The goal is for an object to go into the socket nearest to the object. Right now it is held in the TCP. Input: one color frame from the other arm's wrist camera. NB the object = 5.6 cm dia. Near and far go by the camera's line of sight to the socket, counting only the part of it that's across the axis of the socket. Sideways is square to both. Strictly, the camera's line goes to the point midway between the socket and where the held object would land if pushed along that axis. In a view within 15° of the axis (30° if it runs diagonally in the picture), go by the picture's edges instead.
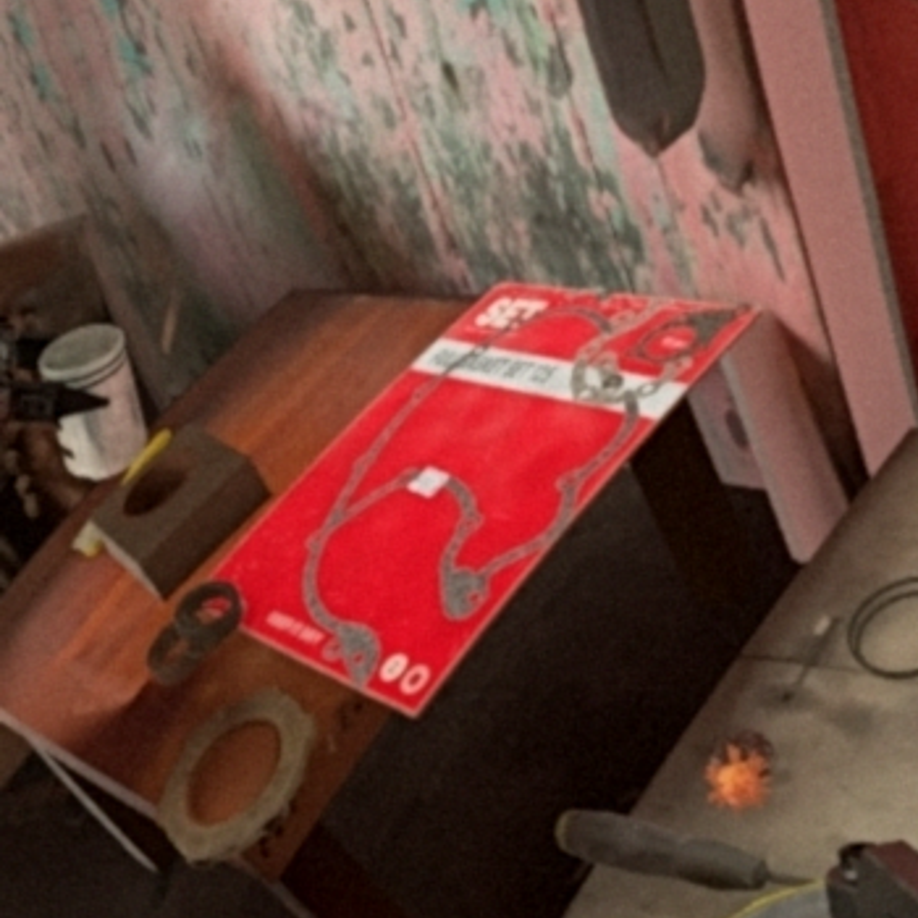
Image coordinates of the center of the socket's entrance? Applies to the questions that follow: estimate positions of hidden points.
x=157, y=484

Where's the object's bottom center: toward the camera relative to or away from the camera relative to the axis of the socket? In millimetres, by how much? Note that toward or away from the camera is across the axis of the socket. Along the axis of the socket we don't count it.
Unclear from this view: somewhere between 0.0 mm and 18.0 mm away. I'd look again from closer, or from another side.

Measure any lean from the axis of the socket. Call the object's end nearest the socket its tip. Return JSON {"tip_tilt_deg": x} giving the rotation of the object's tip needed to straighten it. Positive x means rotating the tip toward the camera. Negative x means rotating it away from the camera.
{"tip_tilt_deg": 7.9}

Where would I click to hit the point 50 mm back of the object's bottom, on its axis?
x=88, y=377

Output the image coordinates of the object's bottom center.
x=107, y=452

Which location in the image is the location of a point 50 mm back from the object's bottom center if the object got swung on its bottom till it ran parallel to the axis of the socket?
x=67, y=385

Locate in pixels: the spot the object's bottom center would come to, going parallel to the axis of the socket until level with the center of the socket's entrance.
x=133, y=493

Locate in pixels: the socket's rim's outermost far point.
x=147, y=470

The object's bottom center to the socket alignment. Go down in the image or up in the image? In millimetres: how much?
Up, 16.5 mm

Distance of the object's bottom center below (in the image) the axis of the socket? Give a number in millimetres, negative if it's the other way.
+16.5
